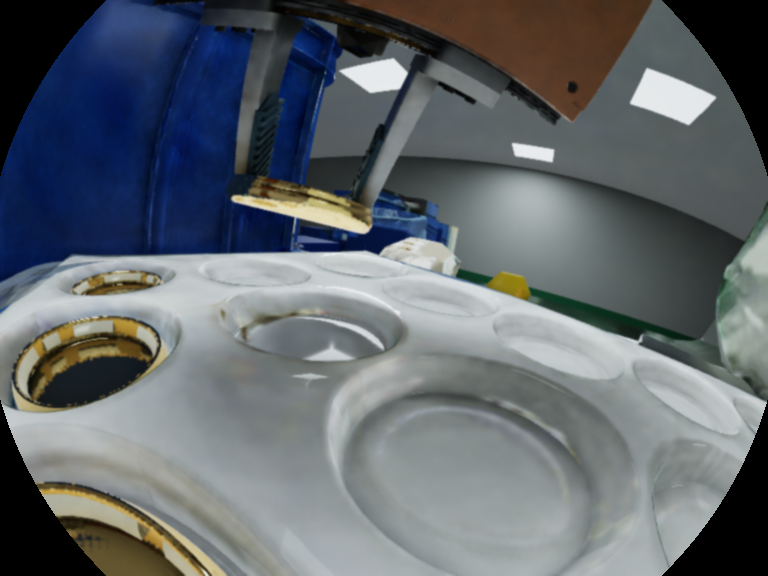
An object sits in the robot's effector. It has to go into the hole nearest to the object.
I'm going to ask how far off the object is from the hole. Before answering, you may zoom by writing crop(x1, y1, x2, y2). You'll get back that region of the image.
crop(90, 120, 450, 480)
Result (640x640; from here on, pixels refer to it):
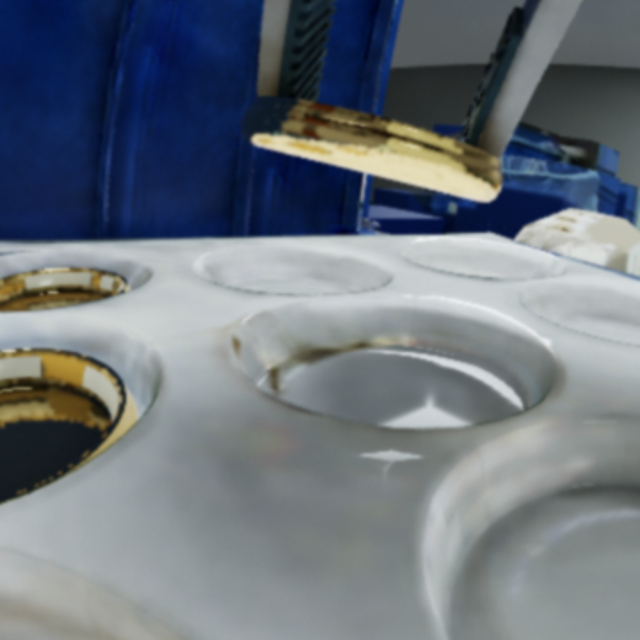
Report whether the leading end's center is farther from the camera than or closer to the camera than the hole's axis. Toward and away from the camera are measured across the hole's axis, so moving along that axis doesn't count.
Farther
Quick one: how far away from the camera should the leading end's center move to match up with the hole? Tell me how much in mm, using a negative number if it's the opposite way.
-7.8
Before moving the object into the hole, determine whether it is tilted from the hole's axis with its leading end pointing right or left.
Left
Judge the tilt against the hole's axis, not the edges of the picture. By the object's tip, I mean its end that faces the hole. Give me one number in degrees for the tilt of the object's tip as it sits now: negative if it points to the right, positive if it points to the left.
+8°
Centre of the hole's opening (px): x=397, y=341
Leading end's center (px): x=366, y=171
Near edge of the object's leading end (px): x=358, y=171
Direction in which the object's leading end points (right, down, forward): [-0.28, 0.94, 0.18]
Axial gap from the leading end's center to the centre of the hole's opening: 40.9 mm
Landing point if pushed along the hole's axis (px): x=351, y=327
